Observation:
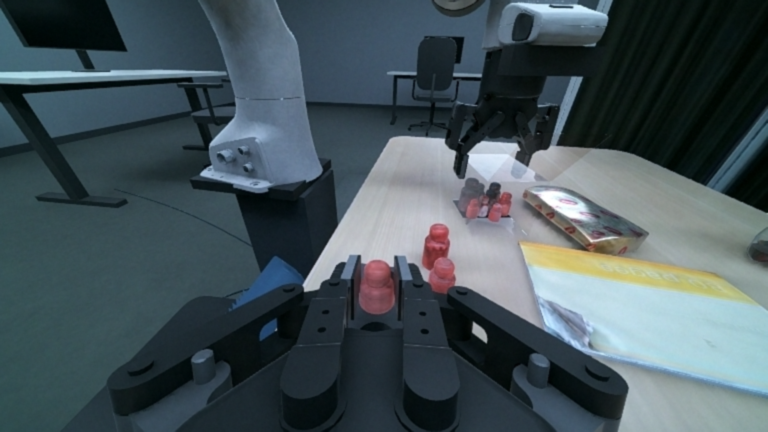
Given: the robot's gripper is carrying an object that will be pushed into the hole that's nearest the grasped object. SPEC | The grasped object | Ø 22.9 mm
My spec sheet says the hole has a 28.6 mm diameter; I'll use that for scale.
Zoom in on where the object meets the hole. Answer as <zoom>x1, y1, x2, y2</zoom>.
<zoom>300, 200, 470, 370</zoom>
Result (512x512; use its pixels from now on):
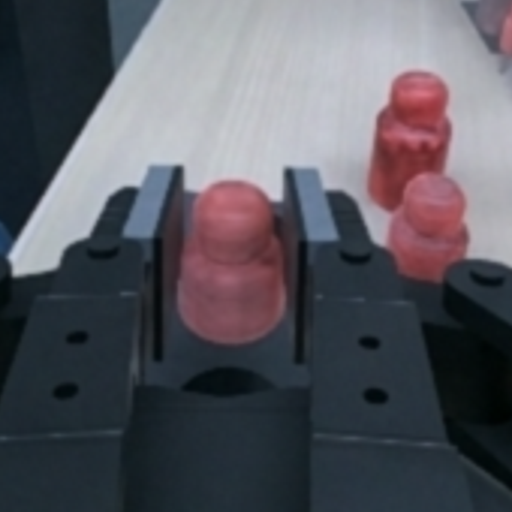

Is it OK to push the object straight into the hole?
No. Swing the object's top 5° toward the camera, pivoting on its lower end. Shift the object 11 mm toward the camera. Then guide it straight in.
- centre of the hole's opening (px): (228,423)
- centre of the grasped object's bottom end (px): (231,303)
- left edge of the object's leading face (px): (178,303)
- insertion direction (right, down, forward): [-0.02, 0.85, 0.52]
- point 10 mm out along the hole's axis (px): (228,396)
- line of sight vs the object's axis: 44°
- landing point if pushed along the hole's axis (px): (230,380)
